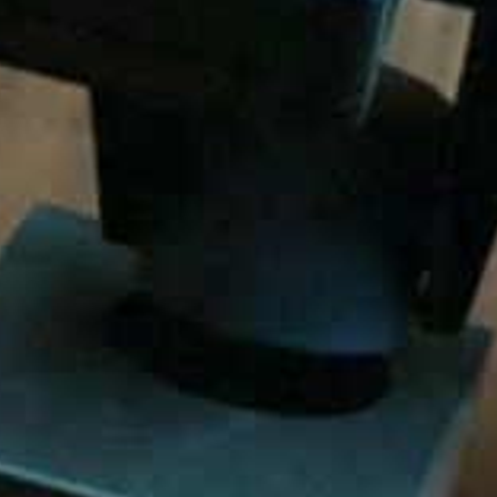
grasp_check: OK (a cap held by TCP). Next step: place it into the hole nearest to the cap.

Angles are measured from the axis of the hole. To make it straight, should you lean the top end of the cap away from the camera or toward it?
toward
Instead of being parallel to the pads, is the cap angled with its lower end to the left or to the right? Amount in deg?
0°
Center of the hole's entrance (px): (249, 350)
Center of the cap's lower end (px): (270, 300)
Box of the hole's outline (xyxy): [105, 287, 391, 417]
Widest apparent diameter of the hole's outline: 295 px
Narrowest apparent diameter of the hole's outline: 114 px
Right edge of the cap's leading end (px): (410, 334)
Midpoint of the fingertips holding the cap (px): (280, 257)
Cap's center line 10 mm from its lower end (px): (289, 216)
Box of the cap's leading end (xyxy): [128, 249, 410, 354]
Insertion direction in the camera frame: [-0.22, 0.90, 0.37]
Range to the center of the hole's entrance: 61.8 cm
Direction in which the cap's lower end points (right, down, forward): [-0.22, 0.93, 0.29]
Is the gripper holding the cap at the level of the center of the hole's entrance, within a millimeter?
No
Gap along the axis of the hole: 5.7 mm
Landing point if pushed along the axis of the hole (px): (259, 346)
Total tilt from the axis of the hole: 5°
